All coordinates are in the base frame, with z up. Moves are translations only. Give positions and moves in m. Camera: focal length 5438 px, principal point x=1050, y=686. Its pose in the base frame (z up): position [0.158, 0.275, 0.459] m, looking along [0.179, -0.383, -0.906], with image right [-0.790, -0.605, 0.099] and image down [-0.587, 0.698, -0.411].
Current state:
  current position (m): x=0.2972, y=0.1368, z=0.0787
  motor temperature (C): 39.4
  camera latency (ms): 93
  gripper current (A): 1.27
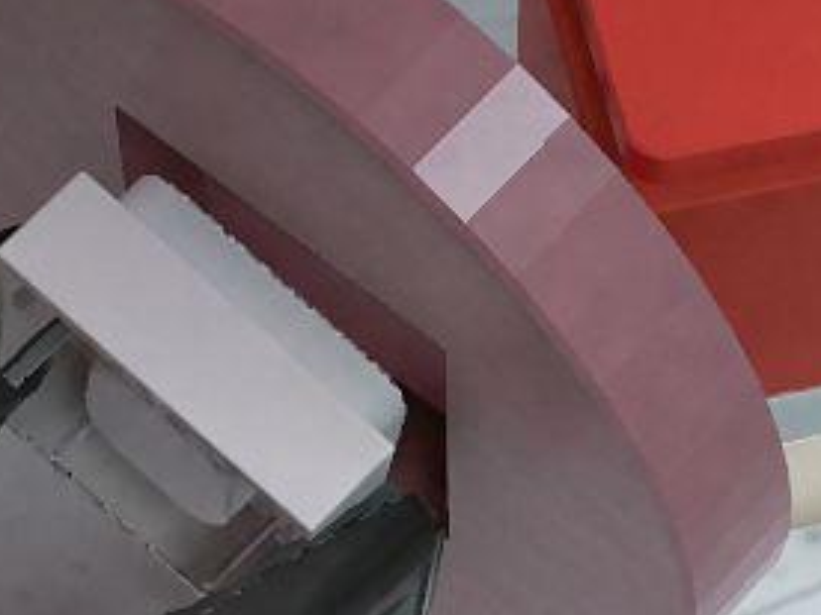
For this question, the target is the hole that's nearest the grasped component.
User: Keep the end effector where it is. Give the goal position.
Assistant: x=0.2972, y=0.1368, z=0.0787
